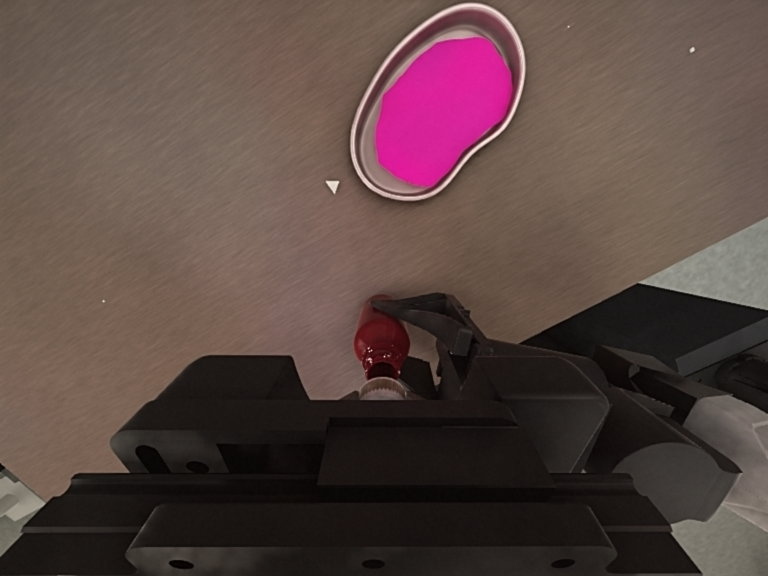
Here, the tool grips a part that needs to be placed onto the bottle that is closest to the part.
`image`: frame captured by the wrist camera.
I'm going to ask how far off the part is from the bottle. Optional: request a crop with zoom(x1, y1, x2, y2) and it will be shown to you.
zoom(310, 330, 430, 450)
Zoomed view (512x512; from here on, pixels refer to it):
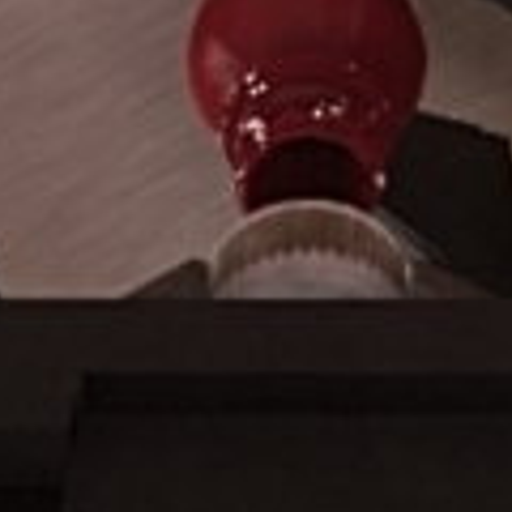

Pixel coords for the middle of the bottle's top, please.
(309, 191)

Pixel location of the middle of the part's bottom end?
(306, 283)

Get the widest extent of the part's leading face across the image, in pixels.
202 px

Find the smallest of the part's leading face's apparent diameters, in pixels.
162 px

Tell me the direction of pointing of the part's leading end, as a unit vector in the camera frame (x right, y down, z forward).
[-0.02, -0.32, 0.95]

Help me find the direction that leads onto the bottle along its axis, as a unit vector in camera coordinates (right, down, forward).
[-0.02, -0.24, 0.97]

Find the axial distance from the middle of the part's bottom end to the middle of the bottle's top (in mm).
27.9 mm

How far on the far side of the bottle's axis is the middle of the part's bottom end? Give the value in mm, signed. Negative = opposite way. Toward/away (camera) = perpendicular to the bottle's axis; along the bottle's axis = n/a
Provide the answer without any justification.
-2.7

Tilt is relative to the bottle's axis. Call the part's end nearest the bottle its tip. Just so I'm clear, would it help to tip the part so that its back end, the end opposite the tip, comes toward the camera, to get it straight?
Yes

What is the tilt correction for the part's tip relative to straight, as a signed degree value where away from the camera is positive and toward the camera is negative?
+5°

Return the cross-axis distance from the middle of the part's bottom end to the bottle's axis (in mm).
2.8 mm
